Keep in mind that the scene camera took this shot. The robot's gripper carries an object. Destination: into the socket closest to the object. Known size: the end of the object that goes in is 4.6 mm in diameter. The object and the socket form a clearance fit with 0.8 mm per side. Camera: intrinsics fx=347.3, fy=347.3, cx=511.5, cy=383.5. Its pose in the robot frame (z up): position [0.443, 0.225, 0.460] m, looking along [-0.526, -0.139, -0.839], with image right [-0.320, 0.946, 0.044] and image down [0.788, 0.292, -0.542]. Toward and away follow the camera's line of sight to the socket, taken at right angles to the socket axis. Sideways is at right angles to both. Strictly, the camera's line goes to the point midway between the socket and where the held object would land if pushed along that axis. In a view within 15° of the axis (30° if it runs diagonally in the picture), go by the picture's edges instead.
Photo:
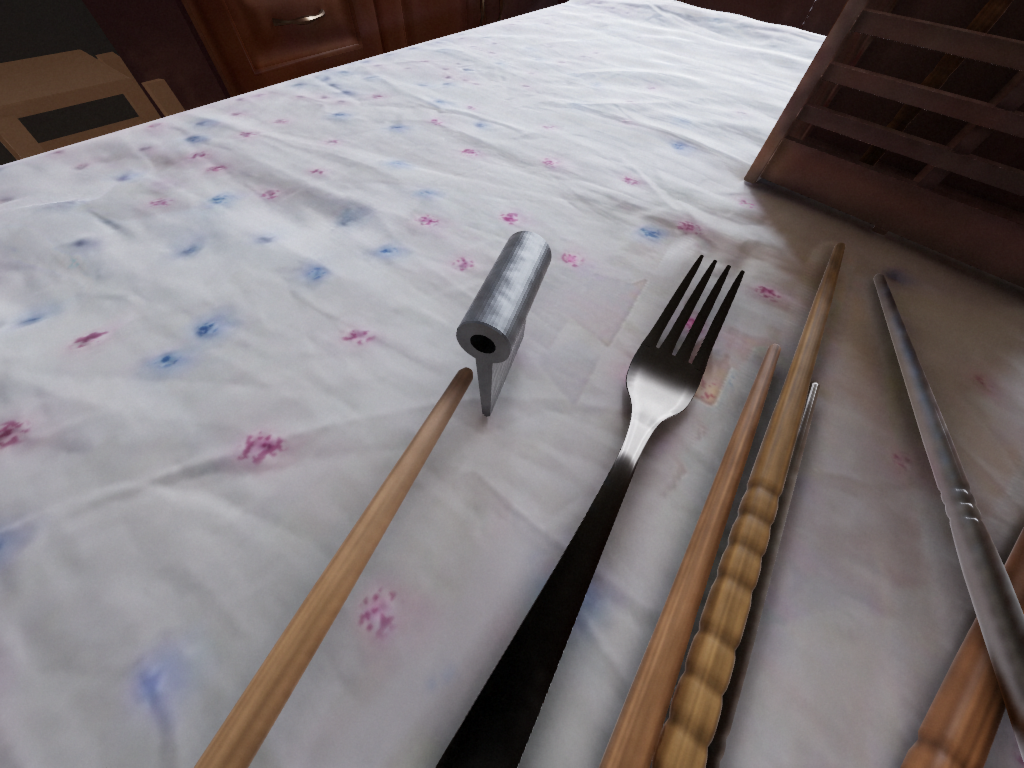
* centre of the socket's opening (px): (482, 344)
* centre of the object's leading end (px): (468, 370)
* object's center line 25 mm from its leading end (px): (410, 463)
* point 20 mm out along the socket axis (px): (446, 416)
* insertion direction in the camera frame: [0.32, -0.79, 0.53]
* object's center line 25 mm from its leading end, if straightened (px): (419, 467)
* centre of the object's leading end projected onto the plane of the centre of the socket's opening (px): (476, 354)
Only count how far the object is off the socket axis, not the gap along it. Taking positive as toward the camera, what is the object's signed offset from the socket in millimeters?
-5 mm
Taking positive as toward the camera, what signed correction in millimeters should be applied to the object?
+5 mm
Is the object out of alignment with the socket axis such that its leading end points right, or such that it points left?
right
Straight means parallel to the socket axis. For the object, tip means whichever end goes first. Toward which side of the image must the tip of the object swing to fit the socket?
Left
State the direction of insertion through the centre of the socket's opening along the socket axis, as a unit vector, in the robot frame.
[-1.00, 0.00, 0.00]
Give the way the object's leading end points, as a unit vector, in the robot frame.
[-1.00, 0.08, 0.00]
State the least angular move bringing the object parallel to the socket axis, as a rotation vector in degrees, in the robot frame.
[0, 0, 5]
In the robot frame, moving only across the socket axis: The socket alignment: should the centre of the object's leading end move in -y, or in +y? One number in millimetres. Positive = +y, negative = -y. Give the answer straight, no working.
2
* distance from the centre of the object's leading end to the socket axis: 5 mm
